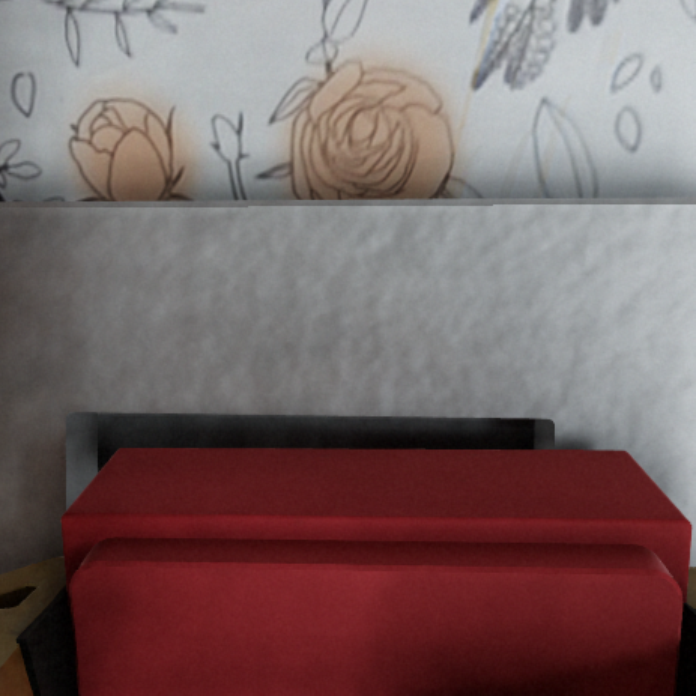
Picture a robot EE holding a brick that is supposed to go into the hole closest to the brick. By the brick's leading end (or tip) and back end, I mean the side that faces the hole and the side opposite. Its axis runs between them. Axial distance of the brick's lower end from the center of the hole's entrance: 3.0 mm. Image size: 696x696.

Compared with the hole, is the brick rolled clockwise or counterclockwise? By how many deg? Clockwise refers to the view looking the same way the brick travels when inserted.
Counterclockwise, 1°
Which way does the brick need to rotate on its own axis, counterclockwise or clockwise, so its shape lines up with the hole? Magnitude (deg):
Clockwise, 1°
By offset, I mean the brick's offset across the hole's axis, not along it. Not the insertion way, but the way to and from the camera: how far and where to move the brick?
1.2 mm closer to the camera
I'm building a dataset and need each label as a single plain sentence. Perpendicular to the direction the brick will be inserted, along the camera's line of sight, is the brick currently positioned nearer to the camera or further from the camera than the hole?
It is positioned further from the camera.
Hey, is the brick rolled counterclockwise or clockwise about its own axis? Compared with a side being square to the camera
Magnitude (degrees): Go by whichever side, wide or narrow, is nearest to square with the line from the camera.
0°
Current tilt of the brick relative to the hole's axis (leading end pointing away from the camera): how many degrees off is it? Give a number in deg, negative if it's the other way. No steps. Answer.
-10
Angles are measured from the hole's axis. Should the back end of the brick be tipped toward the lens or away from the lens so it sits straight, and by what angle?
Toward the lens, 10°
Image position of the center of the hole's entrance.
[304, 538]
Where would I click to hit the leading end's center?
[368, 565]
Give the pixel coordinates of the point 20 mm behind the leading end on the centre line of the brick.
[368, 664]
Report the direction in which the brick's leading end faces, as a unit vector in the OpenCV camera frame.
[0.07, -0.19, 0.98]
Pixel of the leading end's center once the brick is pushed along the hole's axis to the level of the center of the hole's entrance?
[368, 557]
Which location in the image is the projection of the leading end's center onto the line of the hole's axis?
[302, 546]
